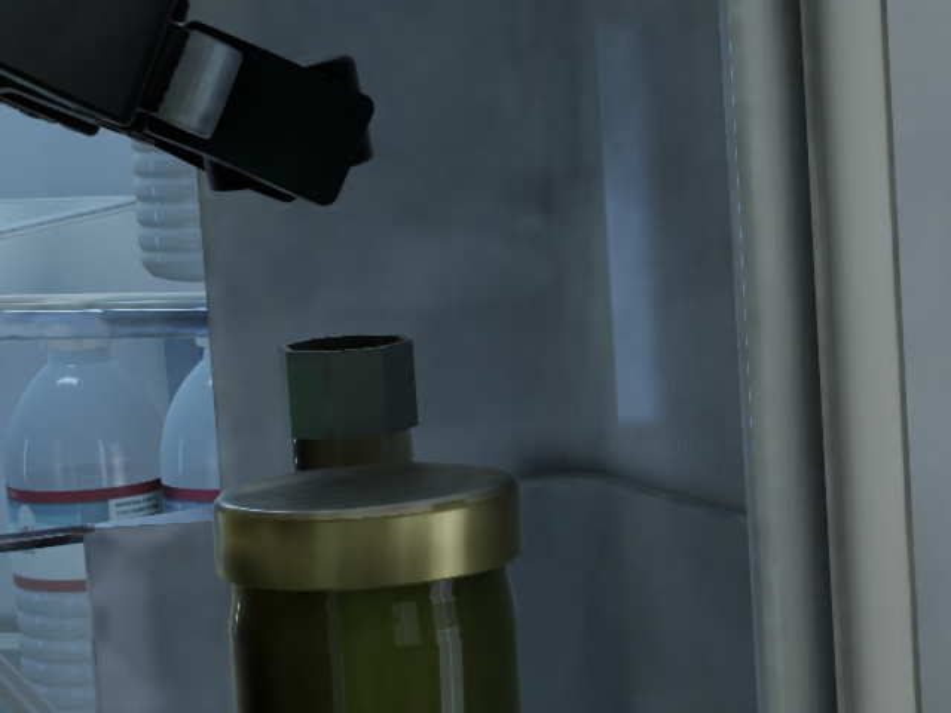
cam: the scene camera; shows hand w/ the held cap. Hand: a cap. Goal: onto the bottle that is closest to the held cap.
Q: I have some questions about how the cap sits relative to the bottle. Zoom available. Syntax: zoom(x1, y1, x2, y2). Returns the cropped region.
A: zoom(150, 80, 560, 490)
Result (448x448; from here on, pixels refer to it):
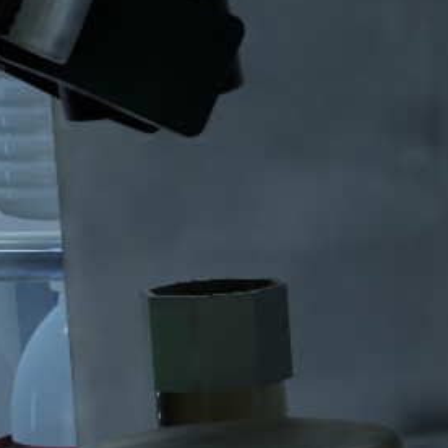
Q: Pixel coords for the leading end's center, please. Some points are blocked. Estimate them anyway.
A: (155,103)
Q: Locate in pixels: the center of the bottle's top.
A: (212,286)
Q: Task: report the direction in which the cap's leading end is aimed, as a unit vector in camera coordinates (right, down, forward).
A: [0.18, 0.97, 0.14]
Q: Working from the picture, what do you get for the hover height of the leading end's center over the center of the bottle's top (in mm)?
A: 31.9
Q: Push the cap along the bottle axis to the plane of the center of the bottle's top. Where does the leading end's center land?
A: (167,290)
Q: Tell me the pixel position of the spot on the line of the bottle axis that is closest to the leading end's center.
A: (200,100)
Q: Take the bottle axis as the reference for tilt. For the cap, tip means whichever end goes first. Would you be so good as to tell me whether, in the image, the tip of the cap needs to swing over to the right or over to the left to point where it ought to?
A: It needs to swing 7° over to the left.
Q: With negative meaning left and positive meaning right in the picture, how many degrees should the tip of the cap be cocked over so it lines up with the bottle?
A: -7°
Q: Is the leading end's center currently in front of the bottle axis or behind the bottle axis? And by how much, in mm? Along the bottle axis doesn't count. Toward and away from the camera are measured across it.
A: Can't tell exactly from this view: somewhere between 5.0 mm in front and 6.0 mm behind. I'd look again from closer, or from another side.
